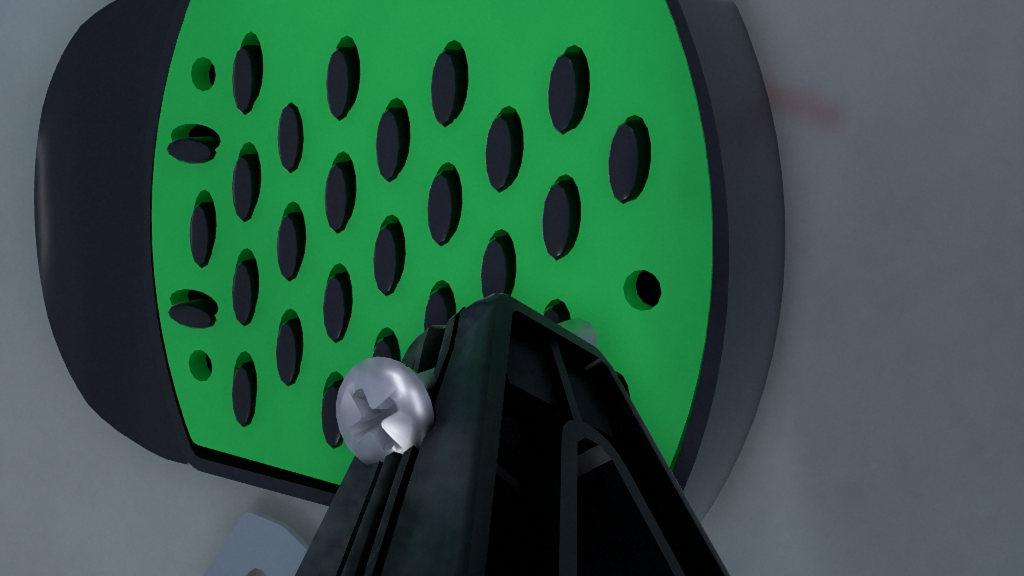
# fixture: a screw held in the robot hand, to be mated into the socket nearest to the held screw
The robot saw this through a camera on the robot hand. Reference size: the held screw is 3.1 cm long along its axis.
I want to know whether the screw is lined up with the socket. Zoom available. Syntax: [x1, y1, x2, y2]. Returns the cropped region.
[370, 86, 860, 576]
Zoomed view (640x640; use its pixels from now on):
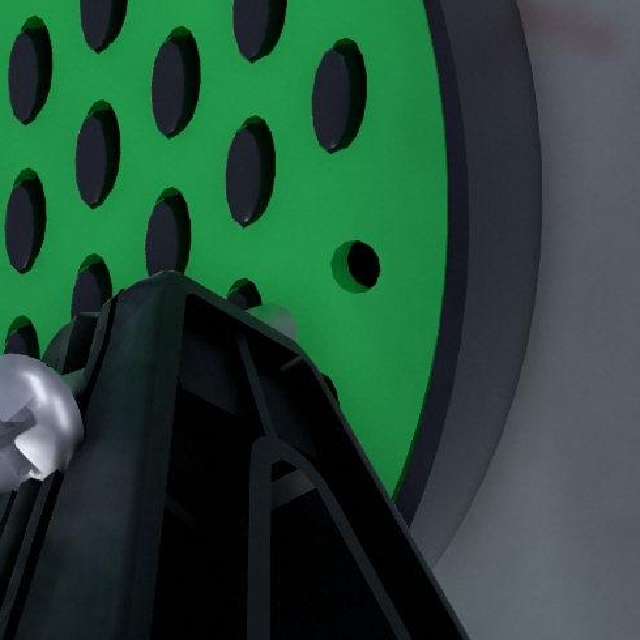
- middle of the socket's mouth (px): x=355, y=266
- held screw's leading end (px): x=272, y=330
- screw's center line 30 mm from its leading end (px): x=14, y=431
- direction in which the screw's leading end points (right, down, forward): [0.49, -0.14, 0.86]
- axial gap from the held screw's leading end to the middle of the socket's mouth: 20 mm
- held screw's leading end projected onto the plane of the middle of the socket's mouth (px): x=384, y=290
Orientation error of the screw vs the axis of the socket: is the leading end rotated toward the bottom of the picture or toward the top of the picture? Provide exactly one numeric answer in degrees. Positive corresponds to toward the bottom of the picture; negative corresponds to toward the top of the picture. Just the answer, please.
-1
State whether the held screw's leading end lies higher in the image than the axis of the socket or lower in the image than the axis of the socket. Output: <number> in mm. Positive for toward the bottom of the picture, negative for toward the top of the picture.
3
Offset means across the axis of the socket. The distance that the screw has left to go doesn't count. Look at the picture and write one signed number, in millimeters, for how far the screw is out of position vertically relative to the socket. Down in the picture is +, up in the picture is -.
+3 mm
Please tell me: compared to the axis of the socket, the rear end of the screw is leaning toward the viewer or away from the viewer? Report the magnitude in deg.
toward, 1°
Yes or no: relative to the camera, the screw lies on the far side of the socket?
No
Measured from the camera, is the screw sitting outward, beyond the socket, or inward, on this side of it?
Inward
